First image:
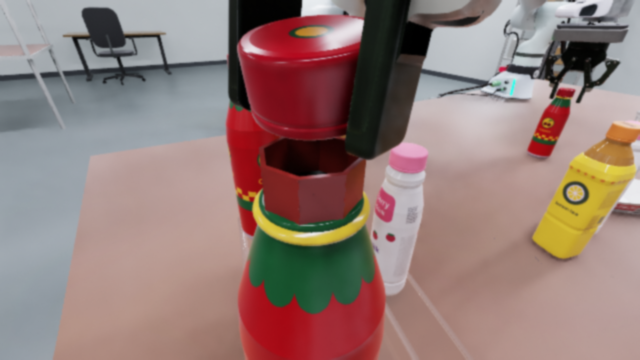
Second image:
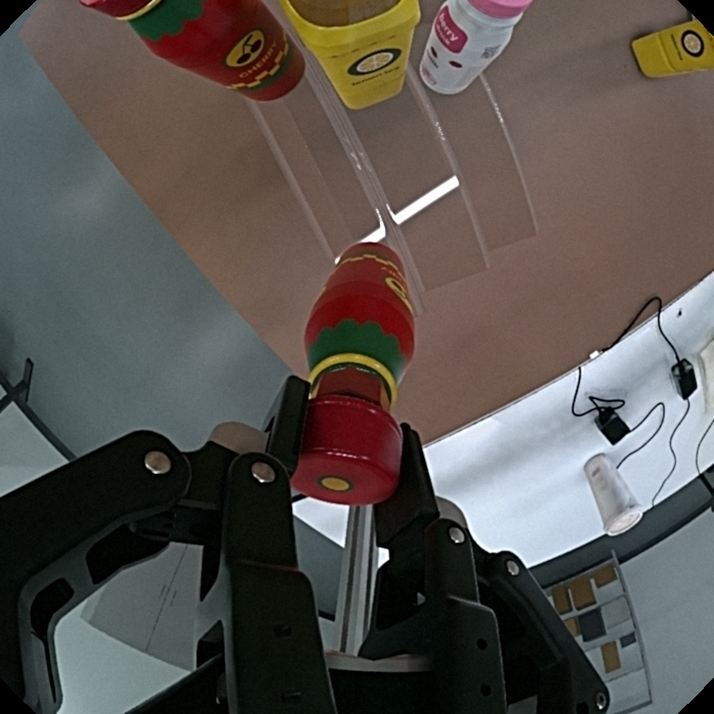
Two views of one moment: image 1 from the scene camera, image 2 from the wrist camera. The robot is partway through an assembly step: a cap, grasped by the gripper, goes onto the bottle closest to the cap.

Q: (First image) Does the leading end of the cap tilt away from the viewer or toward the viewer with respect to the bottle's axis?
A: away
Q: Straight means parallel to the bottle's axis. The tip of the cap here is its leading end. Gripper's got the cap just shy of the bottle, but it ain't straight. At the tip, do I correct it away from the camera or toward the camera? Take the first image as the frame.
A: Toward
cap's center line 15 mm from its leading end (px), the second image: (337,472)
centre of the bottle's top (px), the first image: (311,152)
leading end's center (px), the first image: (317,105)
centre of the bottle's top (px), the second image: (346,422)
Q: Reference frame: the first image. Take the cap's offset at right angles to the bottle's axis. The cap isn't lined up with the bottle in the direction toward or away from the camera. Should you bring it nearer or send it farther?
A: Nearer
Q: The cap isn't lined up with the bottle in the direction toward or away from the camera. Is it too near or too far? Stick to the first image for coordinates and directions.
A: Too far
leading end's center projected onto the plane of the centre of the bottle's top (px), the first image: (317,142)
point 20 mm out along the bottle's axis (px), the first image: (310,77)
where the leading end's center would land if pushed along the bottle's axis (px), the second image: (348,408)
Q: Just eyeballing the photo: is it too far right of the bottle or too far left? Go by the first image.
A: It's too far right.
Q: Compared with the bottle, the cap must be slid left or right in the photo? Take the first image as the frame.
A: Left
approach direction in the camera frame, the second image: [0.08, -0.51, 0.86]
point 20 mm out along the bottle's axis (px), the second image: (340,465)
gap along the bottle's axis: 11.2 mm
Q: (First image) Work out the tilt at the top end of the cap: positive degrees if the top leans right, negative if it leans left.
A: -5°
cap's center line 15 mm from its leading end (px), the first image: (312,48)
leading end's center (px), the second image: (345,430)
